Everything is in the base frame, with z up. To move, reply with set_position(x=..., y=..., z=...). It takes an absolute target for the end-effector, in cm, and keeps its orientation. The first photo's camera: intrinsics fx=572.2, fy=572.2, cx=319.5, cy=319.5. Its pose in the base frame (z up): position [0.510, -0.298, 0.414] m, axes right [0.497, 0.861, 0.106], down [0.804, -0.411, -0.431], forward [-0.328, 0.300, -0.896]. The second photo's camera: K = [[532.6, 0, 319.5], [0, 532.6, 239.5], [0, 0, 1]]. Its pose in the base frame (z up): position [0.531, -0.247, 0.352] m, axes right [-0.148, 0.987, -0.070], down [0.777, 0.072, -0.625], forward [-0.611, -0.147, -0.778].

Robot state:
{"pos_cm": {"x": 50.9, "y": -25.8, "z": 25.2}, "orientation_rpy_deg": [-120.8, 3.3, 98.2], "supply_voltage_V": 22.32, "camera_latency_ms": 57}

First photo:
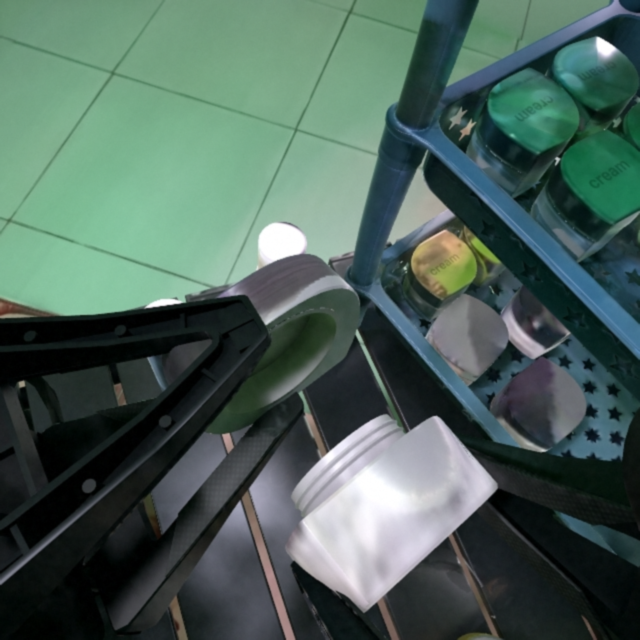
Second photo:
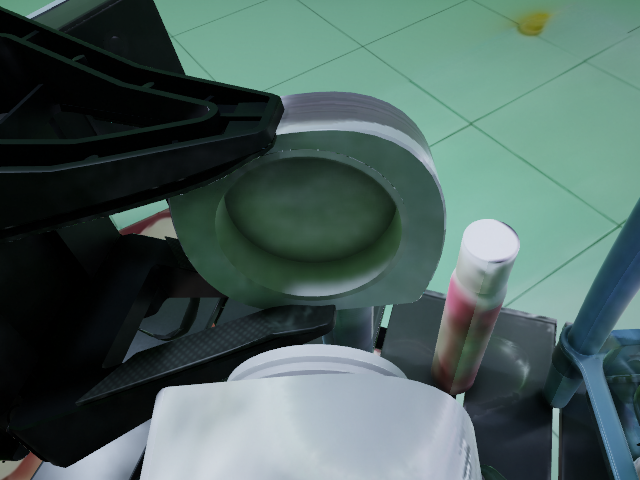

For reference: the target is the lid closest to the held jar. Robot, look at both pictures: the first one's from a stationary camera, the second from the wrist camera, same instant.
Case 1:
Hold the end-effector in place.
set_position(x=50.9, y=-25.8, z=25.2)
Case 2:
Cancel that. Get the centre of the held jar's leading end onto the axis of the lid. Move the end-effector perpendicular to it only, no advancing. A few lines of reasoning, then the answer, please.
Now at {"x": 50.9, "y": -25.8, "z": 25.2}
Move by {"x": -0.3, "y": -0.2, "z": 1.9}
x: 50.9 - 0.3 = 50.6
y: -25.8 - 0.2 = -26.0
z: 25.2 + 1.9 = 27.1
Final answer: set_position(x=50.6, y=-26.0, z=27.1)
